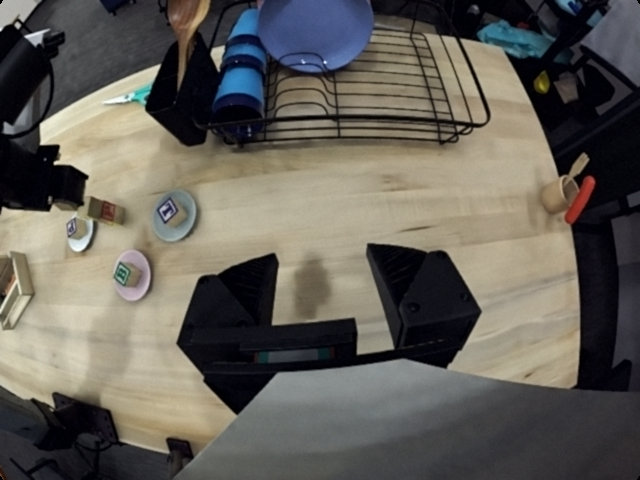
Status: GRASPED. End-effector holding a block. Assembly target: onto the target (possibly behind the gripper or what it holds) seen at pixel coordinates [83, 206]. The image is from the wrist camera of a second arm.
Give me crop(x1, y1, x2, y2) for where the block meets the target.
crop(20, 150, 120, 250)
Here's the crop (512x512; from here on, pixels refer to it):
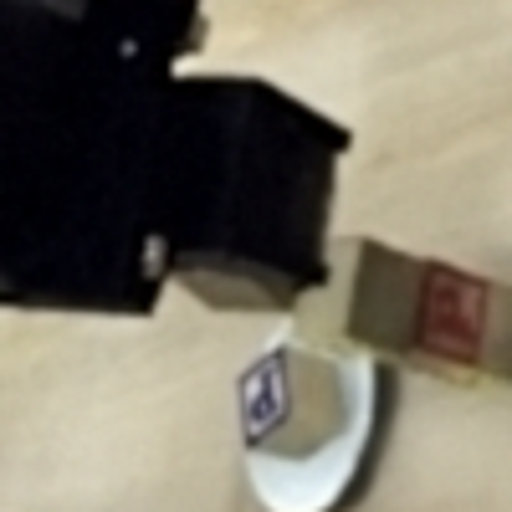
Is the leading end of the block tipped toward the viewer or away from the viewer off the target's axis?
Away
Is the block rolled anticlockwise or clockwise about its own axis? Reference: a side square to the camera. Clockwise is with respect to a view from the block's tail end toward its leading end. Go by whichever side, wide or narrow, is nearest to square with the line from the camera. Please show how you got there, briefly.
Across its leading end, its midline runs from [252, 313] to [276, 216]
Square to the camera, that would run from [235, 306] to [293, 222]
So it's rolled about 29° anticlockwise
Answer: Anticlockwise
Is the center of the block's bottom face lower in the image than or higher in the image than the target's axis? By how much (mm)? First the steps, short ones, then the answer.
Leading end at [264, 264], target at [324, 287]
Gap along the axis ≈ 25.3 mm
Pushed straight on, it lands at [324, 287]
Its miss has a component of 0.4 px toward the top of the picture
Scale that way ≈ 3.47 px/mm
Offset = 0.4 / 3.47 = 0.1 mm
Answer: 0.1 mm higher
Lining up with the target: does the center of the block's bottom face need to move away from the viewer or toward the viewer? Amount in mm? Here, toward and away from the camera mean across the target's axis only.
Unclear from this view: somewhere between 10.0 mm toward and 2.0 mm away. A closer look or another angle would help.
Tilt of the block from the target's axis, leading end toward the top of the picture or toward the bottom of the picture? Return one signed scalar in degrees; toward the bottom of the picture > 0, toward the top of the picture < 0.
12
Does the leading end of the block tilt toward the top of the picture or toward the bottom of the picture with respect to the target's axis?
Down
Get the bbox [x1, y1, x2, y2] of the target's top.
[287, 233, 363, 340]
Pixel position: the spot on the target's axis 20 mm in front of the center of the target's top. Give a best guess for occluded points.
[277, 269]
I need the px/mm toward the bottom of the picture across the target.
3.5
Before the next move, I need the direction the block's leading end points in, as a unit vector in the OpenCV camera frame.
[-0.33, 0.26, 0.91]
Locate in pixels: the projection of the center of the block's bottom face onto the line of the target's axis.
[264, 264]
